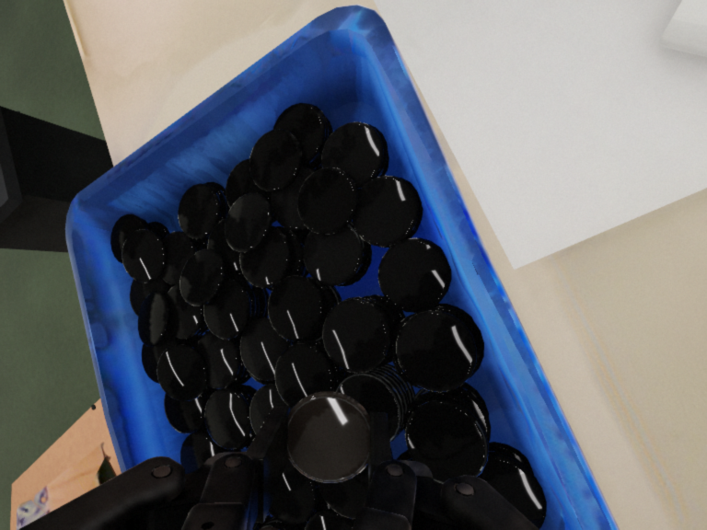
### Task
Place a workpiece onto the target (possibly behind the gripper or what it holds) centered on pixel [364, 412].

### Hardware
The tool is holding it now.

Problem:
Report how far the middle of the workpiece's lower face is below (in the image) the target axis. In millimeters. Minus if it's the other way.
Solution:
-1.7

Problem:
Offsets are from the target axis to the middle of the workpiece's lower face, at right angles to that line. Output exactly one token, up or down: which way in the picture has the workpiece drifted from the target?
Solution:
up

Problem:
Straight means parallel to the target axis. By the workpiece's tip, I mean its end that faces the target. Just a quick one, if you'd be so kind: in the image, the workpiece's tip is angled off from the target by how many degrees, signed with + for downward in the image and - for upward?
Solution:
-5°

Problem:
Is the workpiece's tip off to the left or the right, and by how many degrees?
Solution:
The left, 21°

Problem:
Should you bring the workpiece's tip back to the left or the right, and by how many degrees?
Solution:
The right, 21°

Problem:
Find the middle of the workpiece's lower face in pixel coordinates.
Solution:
(329, 434)

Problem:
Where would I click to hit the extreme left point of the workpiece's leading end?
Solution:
(284, 435)

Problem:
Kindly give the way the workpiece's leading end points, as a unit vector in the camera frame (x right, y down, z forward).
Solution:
[0.06, -0.05, 1.00]

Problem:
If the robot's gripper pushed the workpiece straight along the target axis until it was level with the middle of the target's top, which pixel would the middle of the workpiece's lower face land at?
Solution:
(364, 408)

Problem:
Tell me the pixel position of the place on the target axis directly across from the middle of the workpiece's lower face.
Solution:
(329, 439)
